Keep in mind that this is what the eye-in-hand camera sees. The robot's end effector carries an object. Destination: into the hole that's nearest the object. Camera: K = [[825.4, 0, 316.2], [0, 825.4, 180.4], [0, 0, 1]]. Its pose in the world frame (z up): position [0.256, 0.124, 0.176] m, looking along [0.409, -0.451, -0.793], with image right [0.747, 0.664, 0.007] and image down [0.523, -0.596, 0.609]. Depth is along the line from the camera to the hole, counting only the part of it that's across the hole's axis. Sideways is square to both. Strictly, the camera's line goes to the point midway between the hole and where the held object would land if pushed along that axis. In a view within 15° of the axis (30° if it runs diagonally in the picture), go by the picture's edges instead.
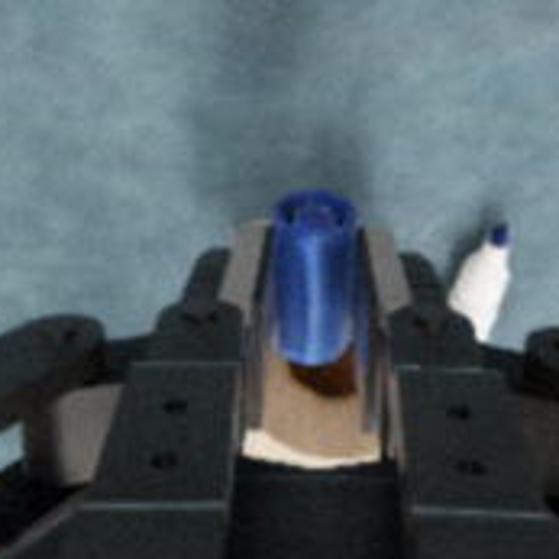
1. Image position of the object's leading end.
(311, 340)

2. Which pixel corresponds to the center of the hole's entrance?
(333, 350)

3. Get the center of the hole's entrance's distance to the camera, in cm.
17.6 cm

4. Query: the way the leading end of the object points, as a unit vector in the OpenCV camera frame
[-0.02, 0.87, 0.50]

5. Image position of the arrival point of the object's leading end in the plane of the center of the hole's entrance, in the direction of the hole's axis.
(307, 349)

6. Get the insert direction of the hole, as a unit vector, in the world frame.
[0.51, -0.80, -0.31]

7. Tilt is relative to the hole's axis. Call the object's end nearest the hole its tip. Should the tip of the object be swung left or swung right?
It should be swung left.

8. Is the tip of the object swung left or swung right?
It's swung right.

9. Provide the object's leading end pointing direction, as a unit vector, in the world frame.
[0.64, -0.76, 0.13]

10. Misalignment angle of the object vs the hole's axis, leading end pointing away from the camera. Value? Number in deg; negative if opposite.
-22

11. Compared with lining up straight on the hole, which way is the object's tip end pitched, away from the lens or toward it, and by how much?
Toward the lens, 22°

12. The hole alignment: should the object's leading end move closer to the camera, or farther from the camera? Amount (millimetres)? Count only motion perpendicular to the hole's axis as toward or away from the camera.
Farther, 1.9 mm

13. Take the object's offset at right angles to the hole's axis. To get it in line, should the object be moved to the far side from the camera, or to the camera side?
To the far side from the camera, 1.9 mm.

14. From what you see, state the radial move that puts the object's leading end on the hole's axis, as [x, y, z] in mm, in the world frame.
[4.5, 2.9, -0.3]
